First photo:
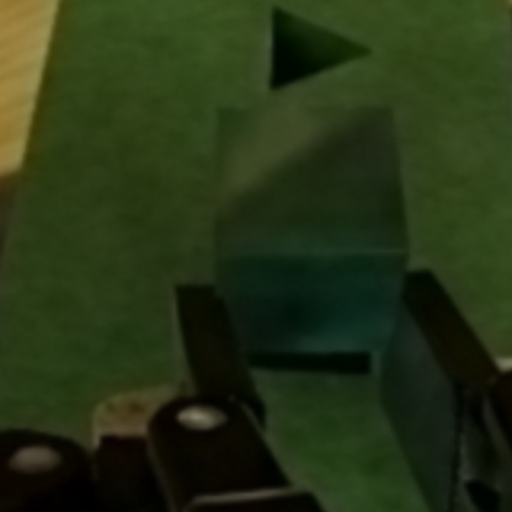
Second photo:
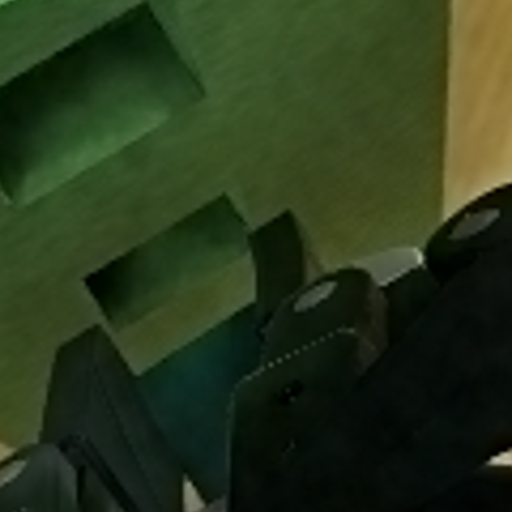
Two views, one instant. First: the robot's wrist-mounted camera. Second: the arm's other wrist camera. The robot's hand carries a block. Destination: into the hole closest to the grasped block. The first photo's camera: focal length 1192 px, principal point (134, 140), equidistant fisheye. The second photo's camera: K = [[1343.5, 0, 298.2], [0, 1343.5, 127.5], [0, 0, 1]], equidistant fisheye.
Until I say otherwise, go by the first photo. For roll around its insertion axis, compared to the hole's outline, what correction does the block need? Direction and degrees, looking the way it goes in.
Clockwise 4°

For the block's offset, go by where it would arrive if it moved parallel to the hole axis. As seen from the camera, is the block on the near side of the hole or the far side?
near

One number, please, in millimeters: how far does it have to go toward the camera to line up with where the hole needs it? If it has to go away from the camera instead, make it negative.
-9 mm

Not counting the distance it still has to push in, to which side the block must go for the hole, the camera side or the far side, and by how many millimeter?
To the far side, 9 mm.
